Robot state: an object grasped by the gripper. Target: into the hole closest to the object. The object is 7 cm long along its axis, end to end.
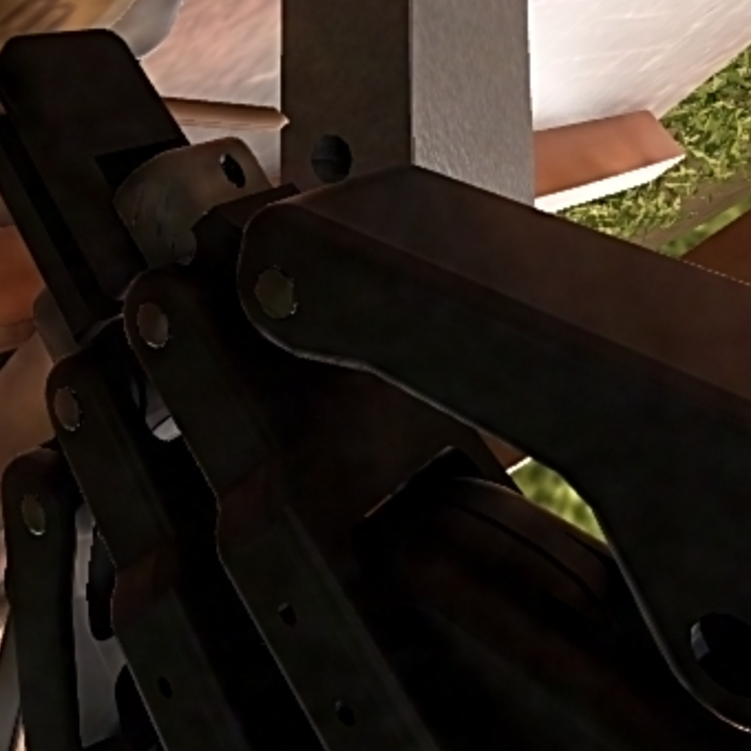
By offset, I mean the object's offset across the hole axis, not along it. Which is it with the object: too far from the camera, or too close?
Too close to the camera, 2.8 mm.

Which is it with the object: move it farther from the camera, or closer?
Move it farther from the camera, 2.8 mm.

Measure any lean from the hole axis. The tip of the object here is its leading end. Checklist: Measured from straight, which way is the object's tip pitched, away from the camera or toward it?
The tip is pitched 11° toward the camera.

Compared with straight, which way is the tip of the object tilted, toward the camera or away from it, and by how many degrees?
Toward the camera, 11°

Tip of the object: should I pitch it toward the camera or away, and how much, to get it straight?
Away, 11°

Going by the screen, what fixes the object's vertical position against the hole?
Bring it lower

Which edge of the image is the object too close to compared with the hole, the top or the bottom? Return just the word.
top
